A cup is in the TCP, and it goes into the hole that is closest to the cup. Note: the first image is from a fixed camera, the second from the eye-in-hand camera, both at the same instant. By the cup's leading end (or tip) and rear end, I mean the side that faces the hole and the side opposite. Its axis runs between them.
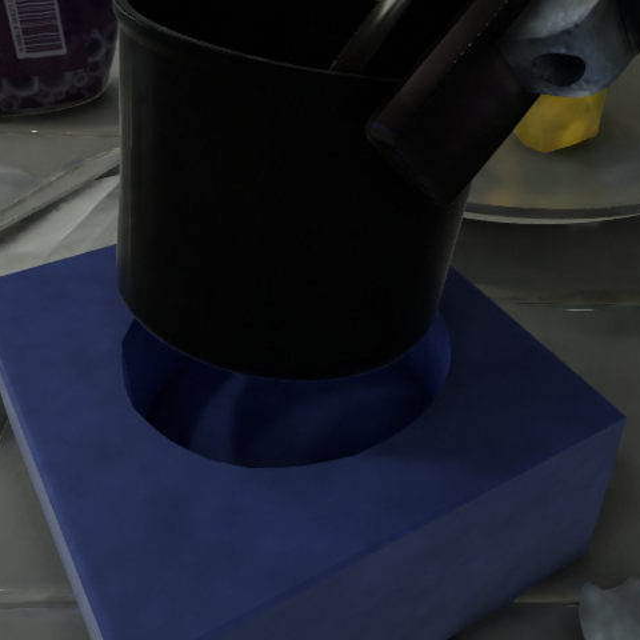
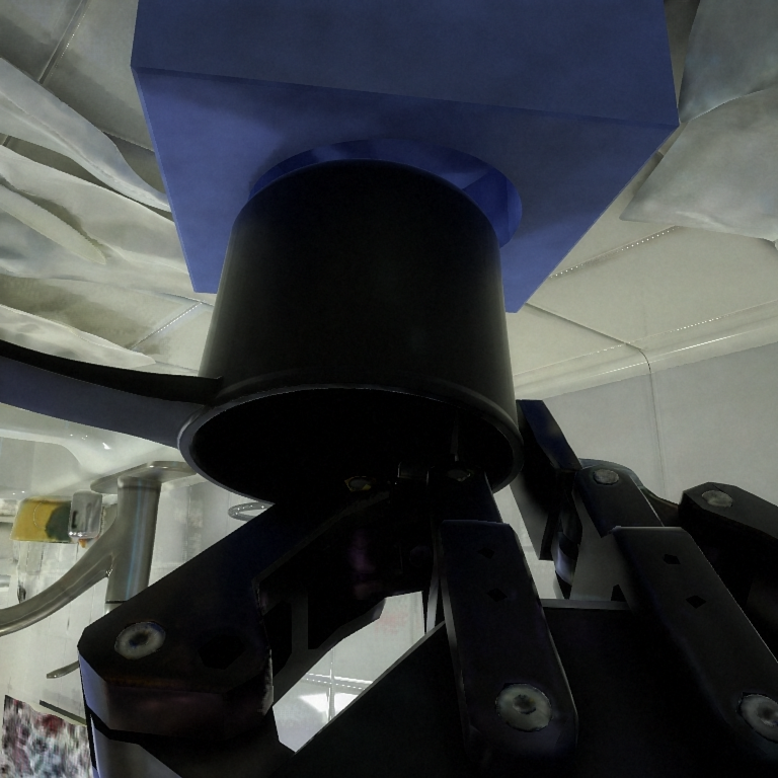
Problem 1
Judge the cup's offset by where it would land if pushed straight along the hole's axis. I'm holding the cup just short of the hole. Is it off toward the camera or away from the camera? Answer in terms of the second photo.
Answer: It's off toward the camera.

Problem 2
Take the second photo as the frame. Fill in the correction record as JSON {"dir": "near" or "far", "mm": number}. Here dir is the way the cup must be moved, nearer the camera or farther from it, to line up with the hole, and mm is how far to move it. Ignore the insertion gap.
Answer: {"dir": "far", "mm": 1.0}

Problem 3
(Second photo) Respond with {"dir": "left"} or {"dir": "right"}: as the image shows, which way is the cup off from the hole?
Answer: {"dir": "left"}

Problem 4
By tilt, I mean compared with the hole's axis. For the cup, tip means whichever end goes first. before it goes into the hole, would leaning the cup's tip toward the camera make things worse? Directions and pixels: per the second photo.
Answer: no

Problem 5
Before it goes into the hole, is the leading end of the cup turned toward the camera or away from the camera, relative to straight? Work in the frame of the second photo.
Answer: away

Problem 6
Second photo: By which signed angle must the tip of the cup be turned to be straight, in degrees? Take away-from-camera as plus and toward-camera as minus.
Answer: -13°
